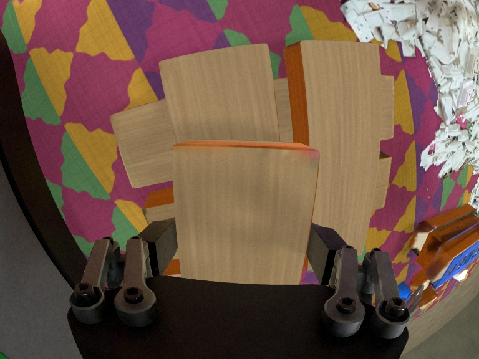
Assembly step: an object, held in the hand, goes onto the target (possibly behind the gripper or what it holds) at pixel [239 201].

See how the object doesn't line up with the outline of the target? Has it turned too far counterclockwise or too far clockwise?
clockwise
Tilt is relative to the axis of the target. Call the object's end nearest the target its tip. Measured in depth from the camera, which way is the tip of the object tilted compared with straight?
Away from the camera
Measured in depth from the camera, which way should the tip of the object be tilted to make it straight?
Toward the camera
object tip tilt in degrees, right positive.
7.2
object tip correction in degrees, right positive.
-7.2
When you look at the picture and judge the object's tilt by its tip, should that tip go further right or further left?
The tip should go further left.
